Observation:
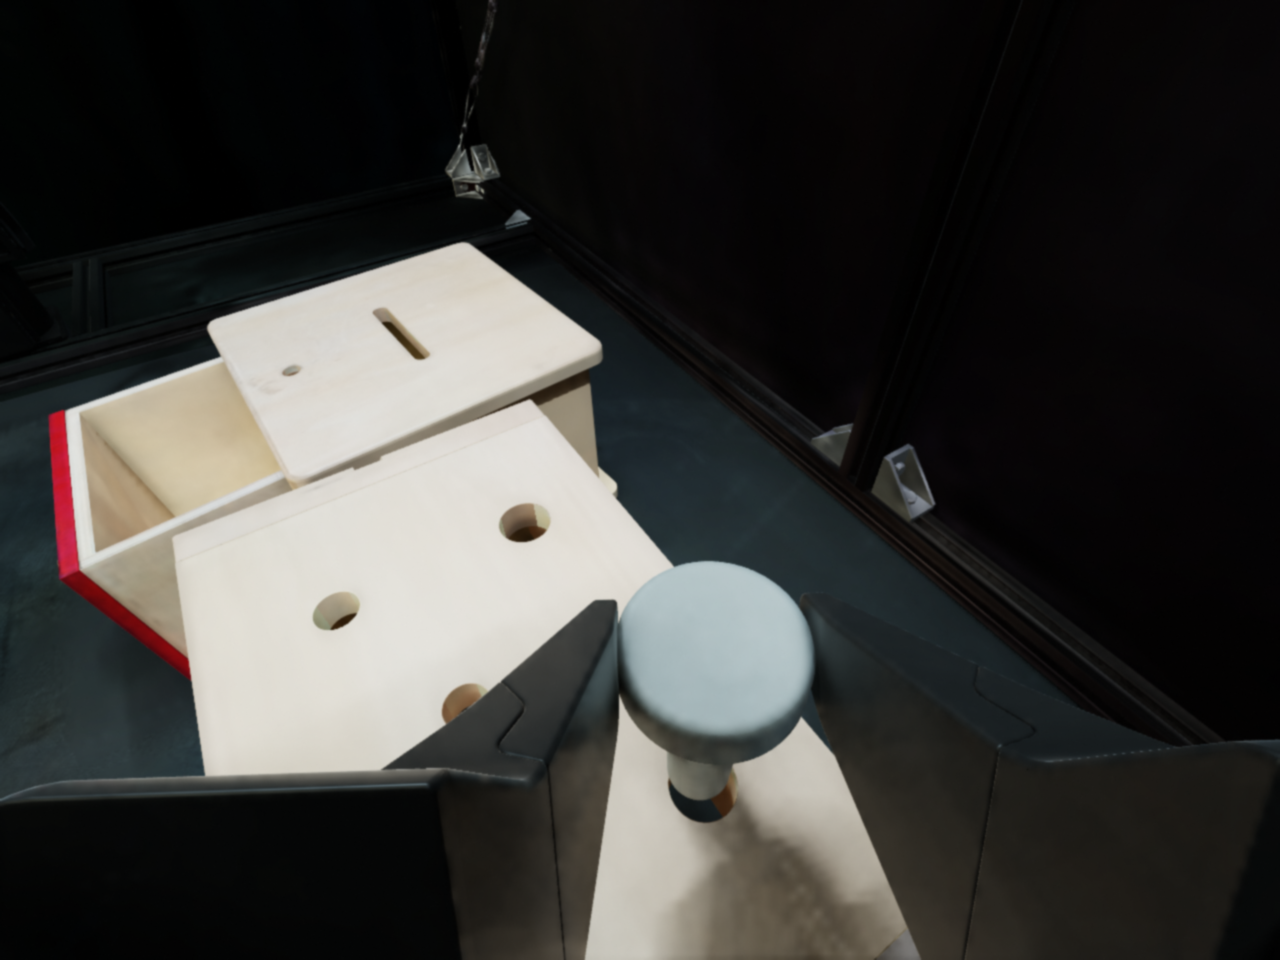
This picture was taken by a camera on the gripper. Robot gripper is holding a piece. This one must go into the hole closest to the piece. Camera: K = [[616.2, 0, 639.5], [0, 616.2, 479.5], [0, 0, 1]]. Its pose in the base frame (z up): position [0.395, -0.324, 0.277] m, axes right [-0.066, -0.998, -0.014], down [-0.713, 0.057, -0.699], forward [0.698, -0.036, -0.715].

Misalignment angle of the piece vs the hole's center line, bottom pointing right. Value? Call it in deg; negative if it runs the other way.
0.5

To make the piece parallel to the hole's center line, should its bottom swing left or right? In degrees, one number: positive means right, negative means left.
-0.5

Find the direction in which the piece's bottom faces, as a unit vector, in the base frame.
[-0.02, 0.00, -1.00]
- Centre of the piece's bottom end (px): (698, 767)
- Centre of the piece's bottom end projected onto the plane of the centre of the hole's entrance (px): (697, 775)
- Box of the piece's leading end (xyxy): [666, 736, 729, 801]
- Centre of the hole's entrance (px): (703, 784)
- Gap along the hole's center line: 5 mm

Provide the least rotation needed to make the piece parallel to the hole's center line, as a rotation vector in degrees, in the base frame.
[0, -1, 0]

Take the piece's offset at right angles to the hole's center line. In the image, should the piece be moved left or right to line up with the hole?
Right
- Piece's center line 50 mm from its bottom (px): (712, 653)

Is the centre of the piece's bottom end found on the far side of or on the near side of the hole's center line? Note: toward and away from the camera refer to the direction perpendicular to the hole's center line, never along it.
Far side

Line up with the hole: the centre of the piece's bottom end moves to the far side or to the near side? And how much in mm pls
Near side, 2 mm

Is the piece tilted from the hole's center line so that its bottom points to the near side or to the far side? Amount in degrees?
Near side, 1.0°

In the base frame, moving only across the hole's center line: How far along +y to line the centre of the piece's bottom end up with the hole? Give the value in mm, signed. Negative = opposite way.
-1

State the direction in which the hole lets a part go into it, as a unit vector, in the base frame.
[0.00, 0.00, -1.00]
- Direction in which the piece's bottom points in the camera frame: [0.02, 0.71, 0.70]
